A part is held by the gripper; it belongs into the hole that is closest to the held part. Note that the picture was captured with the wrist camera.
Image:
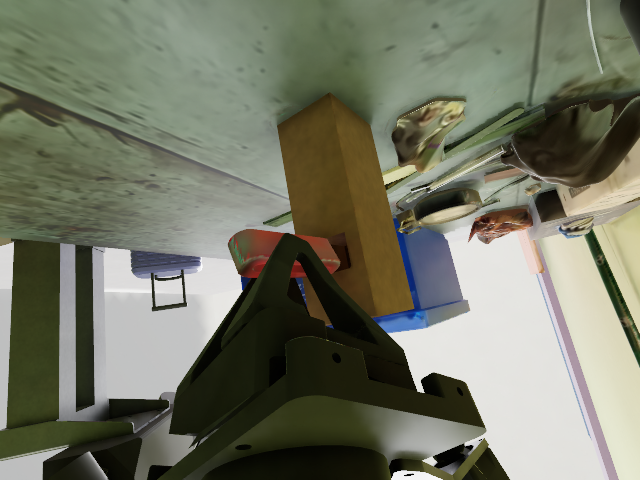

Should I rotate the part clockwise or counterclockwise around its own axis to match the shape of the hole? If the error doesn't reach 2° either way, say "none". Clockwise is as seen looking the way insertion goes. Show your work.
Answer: Across its leading end, its midline runs from (325, 248) to (337, 270)
Matched to the hole, that would run from (328, 245) to (333, 272)
So it's rolled about 24° counterclockwise
Answer: Clockwise
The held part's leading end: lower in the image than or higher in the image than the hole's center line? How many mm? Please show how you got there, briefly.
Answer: Leading end at (331, 258), hole at (332, 254)
Gap along the axis ≈ 1.5 mm
Pushed straight in, it lands at (332, 259)
Its miss has a component of 4.7 px down in the image
Scale that way ≈ 1.66 px/mm
Offset = 4.7 / 1.66 = 2.8 mm
Answer: Lower, 2.8 mm
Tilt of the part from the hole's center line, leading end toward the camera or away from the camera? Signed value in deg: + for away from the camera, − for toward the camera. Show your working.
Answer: If it were straight, the part would be seen about 34° from end-on
It's seen about 42° from end-on
Its back end leans 42 - 34 = 8° away from the camera, so its leading end points toward the camera
Answer: -8
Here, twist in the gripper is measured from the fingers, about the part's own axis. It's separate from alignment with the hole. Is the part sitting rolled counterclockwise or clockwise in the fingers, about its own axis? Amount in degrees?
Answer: Counterclockwise, 1°
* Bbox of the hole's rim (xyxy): [315, 231, 351, 275]
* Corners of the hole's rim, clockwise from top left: (315, 242), (344, 231), (351, 267), (321, 275)
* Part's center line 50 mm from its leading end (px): (262, 254)
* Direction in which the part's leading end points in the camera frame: [0.70, 0.08, 0.71]
